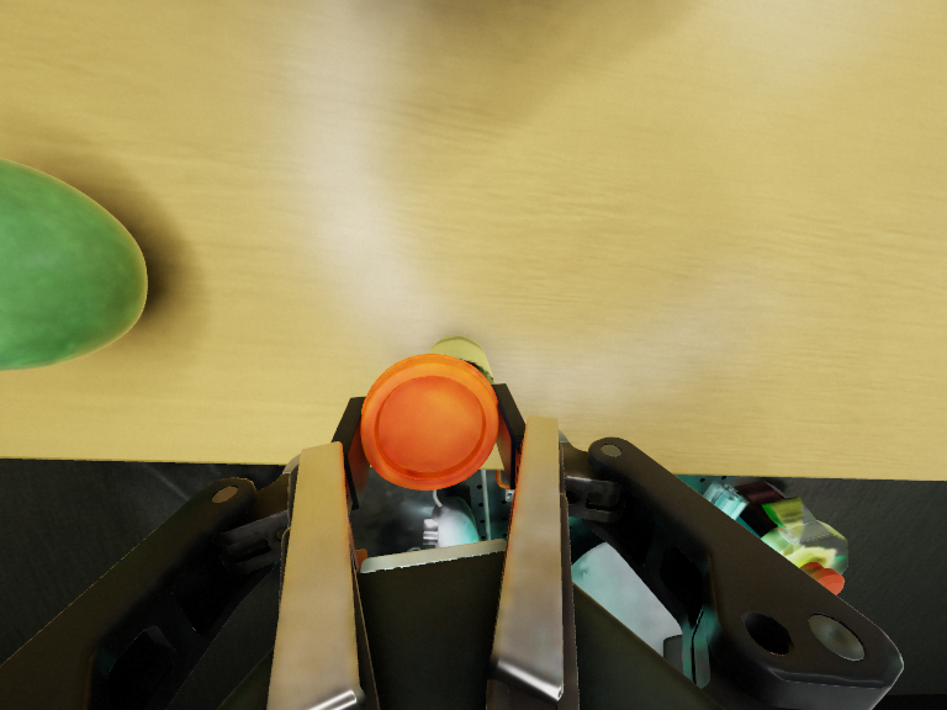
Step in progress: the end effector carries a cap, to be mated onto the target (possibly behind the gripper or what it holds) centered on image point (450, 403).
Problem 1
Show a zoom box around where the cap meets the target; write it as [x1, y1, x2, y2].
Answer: [330, 290, 580, 540]
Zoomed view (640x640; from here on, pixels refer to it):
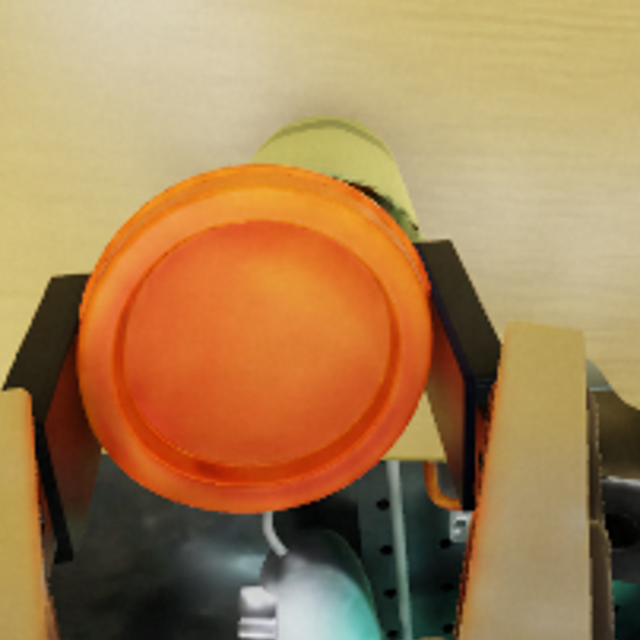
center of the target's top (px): (307, 290)
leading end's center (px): (257, 334)
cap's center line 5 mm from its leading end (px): (256, 350)
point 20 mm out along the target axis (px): (308, 355)
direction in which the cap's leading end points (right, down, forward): [-0.10, -0.26, 0.96]
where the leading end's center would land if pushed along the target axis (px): (264, 258)
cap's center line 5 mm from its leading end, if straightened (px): (255, 354)
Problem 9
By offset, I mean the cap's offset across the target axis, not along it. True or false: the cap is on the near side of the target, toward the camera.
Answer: True
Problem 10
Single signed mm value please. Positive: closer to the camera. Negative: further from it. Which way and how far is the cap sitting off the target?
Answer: 6.1
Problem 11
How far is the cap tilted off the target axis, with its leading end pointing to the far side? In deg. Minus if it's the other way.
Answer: 6
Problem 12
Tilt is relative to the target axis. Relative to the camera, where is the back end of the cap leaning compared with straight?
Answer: Toward the camera
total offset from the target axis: 9.9 mm
